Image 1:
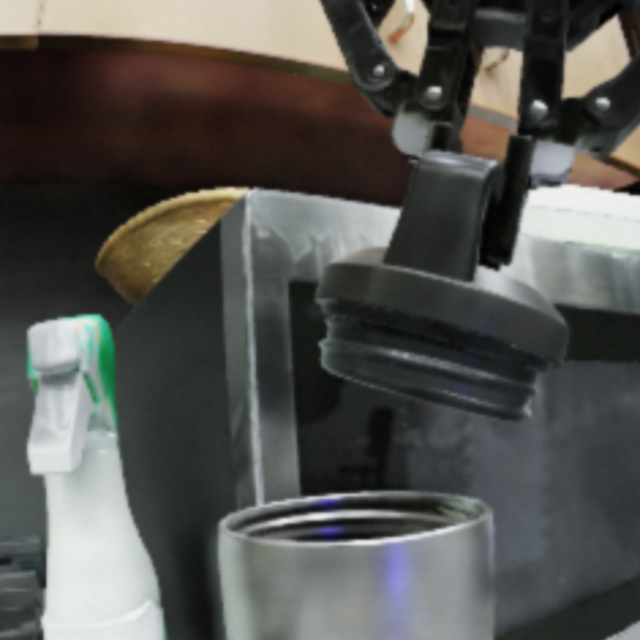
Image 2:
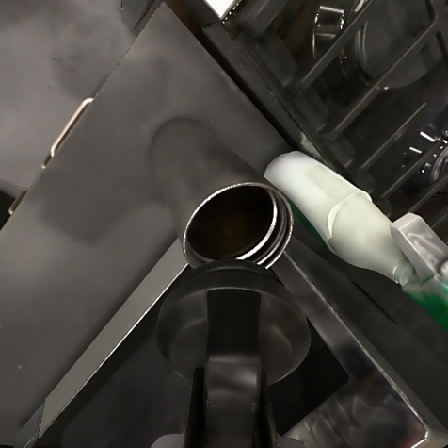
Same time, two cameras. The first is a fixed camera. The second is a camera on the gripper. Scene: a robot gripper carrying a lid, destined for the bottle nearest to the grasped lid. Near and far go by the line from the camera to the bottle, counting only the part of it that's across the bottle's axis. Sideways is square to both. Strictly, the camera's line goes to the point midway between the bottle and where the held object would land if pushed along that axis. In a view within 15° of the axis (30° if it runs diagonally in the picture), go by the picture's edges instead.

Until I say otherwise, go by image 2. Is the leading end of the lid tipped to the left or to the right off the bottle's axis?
right
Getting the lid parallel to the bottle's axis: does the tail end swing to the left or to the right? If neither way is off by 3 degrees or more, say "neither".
right
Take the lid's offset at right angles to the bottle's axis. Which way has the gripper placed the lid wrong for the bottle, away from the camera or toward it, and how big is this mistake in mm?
Away from the camera, 12.5 mm.
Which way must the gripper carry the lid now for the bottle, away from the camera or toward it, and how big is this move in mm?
Toward the camera, 12.5 mm.
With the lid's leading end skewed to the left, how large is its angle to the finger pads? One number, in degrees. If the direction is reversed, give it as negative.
-1.4
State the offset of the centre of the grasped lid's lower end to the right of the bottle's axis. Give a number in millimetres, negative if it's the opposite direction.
-23.3
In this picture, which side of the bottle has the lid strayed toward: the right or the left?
It has strayed toward the left.
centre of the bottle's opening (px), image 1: [355, 513]
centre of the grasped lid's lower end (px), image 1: [421, 396]
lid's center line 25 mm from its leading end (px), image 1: [443, 314]
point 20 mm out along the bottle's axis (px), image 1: [350, 440]
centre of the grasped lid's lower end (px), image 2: [231, 300]
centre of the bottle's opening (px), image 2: [240, 237]
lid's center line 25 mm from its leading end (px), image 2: [231, 337]
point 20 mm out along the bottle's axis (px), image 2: [252, 255]
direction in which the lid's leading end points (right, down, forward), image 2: [0.05, -0.52, 0.85]
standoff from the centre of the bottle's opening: 31.0 mm
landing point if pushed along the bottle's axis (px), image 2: [216, 268]
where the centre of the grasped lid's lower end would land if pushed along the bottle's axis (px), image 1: [427, 499]
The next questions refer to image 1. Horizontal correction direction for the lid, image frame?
left
